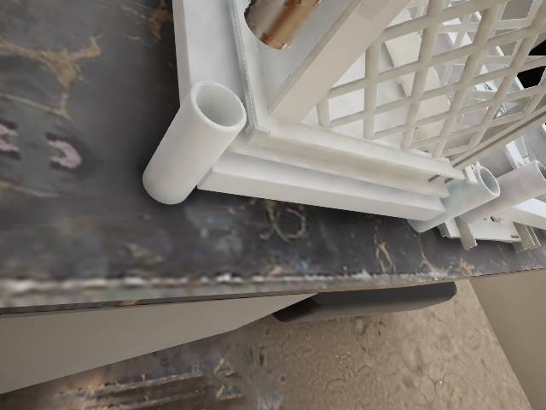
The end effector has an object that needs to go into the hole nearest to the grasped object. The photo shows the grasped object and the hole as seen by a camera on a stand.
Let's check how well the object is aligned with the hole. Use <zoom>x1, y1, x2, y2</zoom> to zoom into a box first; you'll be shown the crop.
<zoom>140, 0, 310, 170</zoom>
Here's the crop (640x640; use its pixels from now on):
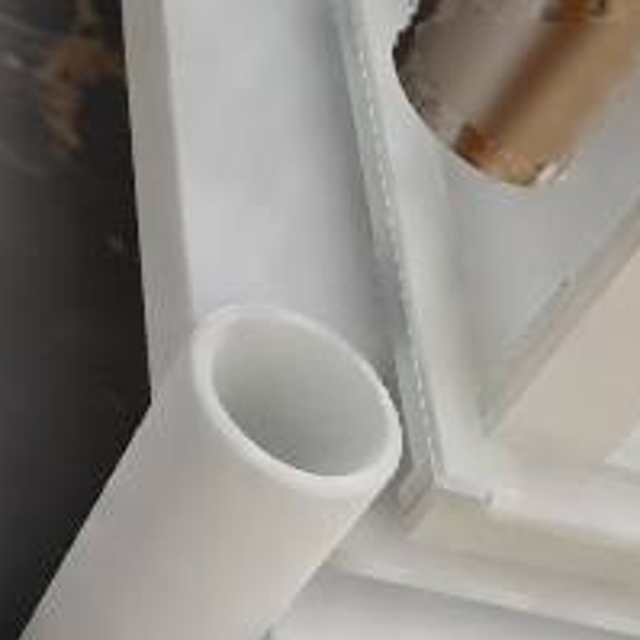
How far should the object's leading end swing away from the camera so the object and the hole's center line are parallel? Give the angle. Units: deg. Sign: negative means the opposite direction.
-3
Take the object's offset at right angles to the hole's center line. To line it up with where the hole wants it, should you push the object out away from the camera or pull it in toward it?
Pull in
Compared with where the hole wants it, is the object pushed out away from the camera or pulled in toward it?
Pushed out
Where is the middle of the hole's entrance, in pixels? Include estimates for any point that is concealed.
(301, 395)
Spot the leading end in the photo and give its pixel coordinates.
(484, 101)
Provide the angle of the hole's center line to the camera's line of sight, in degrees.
49
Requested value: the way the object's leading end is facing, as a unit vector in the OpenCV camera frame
[-0.53, 0.39, 0.75]
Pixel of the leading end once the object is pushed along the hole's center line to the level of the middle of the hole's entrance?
(318, 349)
